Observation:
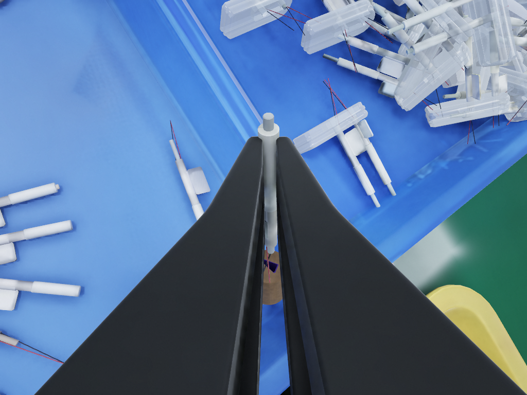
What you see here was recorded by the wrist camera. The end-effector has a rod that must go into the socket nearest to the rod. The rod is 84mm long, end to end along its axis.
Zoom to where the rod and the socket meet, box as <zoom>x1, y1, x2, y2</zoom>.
<zoom>220, 230, 320, 330</zoom>
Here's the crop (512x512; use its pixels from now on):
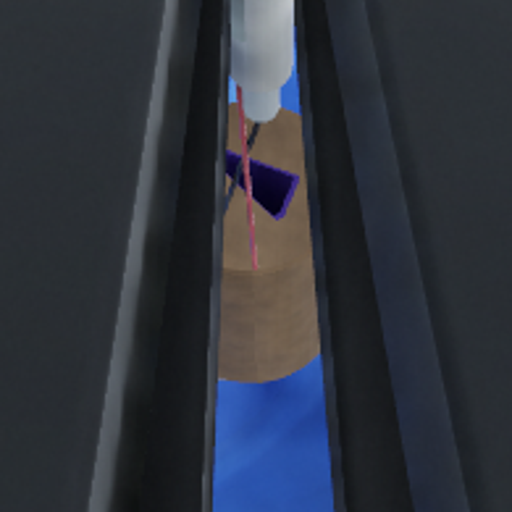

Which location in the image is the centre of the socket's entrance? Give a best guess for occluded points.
(246, 183)

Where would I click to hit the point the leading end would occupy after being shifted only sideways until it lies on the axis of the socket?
(246, 165)

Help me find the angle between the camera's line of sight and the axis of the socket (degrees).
30

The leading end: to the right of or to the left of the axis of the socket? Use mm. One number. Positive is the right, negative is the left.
-1.5

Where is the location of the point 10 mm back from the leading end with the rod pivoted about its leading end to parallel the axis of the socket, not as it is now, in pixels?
(228, 196)

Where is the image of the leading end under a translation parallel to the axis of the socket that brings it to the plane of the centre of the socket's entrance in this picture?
(232, 276)

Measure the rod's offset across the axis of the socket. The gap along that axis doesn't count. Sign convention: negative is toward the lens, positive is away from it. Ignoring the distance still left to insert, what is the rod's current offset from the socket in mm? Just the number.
-8.4

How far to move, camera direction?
8.4 mm away from the camera.

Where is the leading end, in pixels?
(231, 259)

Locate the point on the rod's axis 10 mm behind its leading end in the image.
(229, 198)
